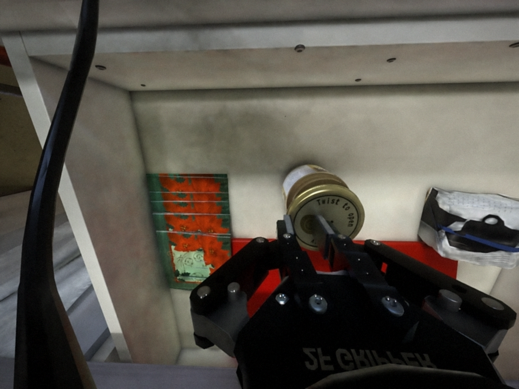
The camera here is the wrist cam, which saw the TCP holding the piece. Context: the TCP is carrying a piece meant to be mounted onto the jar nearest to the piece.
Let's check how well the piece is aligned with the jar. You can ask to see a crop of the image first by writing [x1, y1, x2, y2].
[240, 140, 380, 280]
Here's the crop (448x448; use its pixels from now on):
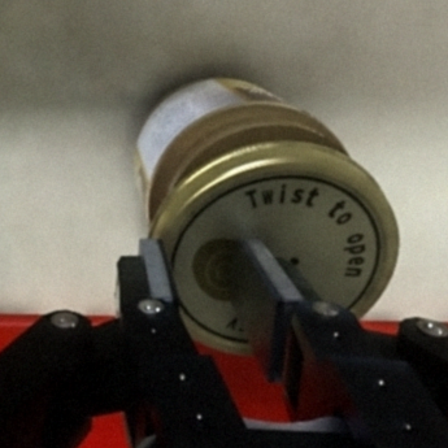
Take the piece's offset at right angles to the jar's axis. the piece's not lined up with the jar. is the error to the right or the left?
to the left
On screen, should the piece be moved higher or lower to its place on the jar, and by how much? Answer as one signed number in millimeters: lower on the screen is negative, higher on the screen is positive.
+3.0 mm
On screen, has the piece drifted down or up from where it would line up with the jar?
Down
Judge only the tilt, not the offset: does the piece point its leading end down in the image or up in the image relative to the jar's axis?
Up
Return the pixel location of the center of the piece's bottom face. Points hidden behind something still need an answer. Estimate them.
(265, 249)
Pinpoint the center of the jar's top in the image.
(265, 224)
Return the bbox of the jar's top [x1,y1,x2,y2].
[163, 124, 371, 313]
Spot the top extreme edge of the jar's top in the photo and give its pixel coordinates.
(277, 123)
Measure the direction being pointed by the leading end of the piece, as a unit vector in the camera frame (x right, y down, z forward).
[0.03, -0.45, 0.89]
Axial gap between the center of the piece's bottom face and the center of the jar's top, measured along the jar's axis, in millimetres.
13.5 mm
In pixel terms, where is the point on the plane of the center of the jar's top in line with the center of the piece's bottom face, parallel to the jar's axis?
(252, 232)
